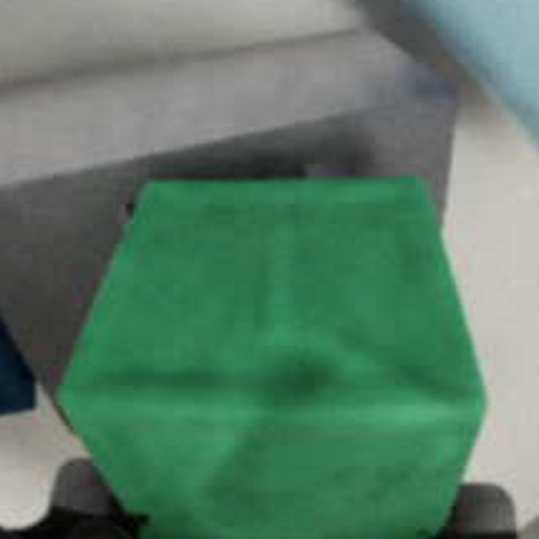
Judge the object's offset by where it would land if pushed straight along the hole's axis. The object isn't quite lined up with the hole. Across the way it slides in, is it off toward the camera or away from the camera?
toward

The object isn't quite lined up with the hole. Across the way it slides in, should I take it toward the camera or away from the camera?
away

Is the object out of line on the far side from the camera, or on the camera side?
On the camera side, 10.3 mm.

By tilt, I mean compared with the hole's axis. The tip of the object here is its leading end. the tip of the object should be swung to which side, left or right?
left

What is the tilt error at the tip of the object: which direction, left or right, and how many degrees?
Right, 19.8°

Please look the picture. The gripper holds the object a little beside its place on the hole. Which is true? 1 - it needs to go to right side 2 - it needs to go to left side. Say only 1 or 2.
2

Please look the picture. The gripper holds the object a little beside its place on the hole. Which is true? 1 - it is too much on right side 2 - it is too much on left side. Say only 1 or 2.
1

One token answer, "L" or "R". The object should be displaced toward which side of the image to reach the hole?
L

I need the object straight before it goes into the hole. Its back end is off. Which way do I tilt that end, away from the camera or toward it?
Away from the camera.

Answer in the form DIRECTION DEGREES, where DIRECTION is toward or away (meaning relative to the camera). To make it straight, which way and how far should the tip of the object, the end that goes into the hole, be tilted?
toward 7.2

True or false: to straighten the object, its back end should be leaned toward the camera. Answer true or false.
false
